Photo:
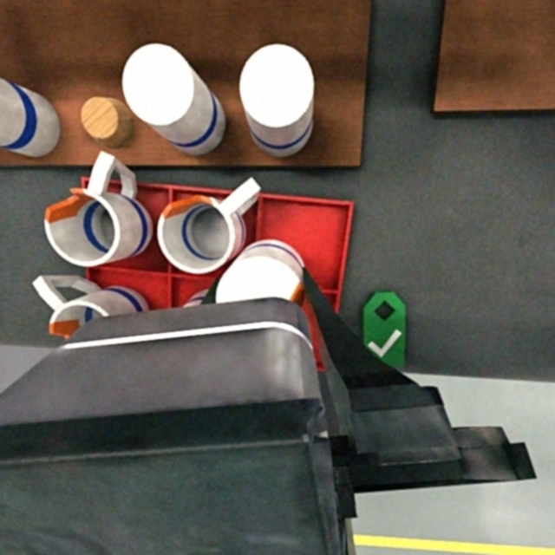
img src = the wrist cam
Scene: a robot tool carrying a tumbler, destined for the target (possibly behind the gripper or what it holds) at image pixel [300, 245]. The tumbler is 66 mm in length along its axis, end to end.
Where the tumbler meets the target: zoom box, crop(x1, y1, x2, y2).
crop(200, 110, 470, 380)
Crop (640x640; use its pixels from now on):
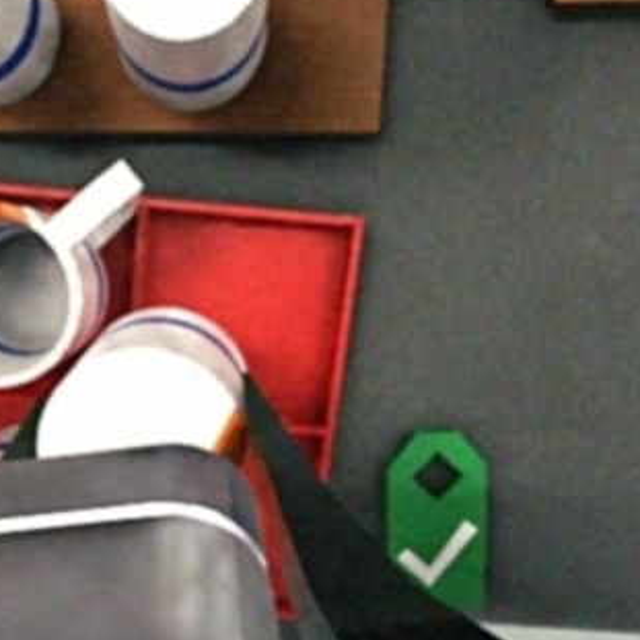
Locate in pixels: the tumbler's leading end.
(164, 393)
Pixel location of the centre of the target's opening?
(238, 320)
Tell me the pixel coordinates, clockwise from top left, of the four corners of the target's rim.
(145, 205), (355, 225), (326, 429), (129, 408)
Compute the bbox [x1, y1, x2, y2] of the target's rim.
[129, 205, 355, 429]
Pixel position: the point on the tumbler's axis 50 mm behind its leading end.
(148, 434)
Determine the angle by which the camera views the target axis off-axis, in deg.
6°
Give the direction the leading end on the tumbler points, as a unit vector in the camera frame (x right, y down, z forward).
[0.04, -0.20, 0.98]
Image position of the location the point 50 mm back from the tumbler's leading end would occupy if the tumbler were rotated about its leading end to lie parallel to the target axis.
(147, 436)
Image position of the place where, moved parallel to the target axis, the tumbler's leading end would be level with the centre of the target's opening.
(174, 367)
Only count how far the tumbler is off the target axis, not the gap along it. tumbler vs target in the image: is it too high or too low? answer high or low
low
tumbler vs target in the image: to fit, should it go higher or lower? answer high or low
high
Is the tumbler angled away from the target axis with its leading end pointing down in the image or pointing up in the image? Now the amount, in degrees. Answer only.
down, 1°
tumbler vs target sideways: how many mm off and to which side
23.8 mm, left
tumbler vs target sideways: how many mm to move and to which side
23.8 mm, right
